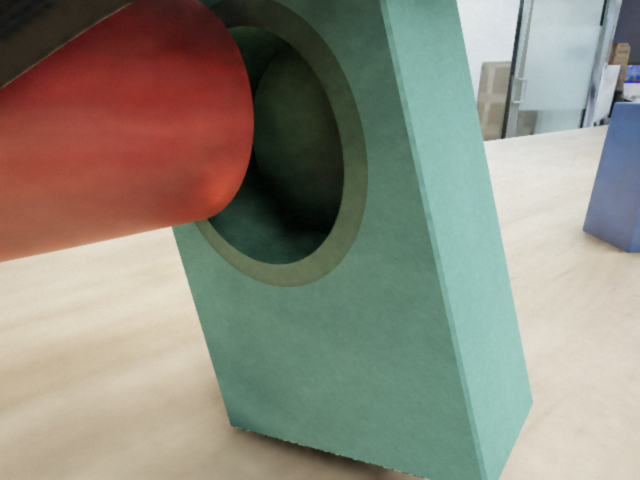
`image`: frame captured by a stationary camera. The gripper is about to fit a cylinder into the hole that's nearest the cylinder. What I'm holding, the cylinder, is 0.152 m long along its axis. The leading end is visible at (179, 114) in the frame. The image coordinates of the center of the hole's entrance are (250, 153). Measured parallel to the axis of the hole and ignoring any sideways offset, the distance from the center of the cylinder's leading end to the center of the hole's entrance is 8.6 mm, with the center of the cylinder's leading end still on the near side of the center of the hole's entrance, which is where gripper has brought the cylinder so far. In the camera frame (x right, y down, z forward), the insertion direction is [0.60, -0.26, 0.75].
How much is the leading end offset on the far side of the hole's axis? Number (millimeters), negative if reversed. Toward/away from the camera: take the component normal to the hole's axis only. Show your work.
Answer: Leading end at (179, 114), hole at (250, 153)
Gap along the axis ≈ 8.6 mm
Pushed straight in, it lands at (216, 112)
Its miss has a component of 27.4 px farther from the camera
Scale that way ≈ 3.52 px/mm
Offset = 27.4 / 3.52 = 7.8 mm
Answer: 7.8
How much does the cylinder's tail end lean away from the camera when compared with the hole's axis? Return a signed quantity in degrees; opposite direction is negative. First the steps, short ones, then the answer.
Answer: Leading end at (179, 114)
20 mm back along its center line: (65, 109)
If it were straight, that would be at (65, 121)
The difference has a component of 2.8 px closer to the camera
At about 3.12 px/mm, that's 2.8 / 3.12 = 0.9 mm
Its tail end leans asin(0.9 / 20) = 3° that way, so its leading end points farther from the camera
Answer: -3
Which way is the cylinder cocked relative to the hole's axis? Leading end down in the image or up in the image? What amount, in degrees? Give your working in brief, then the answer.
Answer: Leading end at (179, 114)
20 mm back along its center line: (65, 109)
If it were straight, that would be at (65, 121)
The difference has a component of 11.8 px up in the image
At about 7.28 px/mm, that's 11.8 / 7.28 = 1.6 mm
Its tail end leans asin(1.6 / 20) = 5° that way, so its leading end points down in the image
Answer: 5° down
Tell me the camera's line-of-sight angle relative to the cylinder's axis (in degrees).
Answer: 52
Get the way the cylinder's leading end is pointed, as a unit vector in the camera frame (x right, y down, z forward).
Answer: [0.57, -0.19, 0.80]
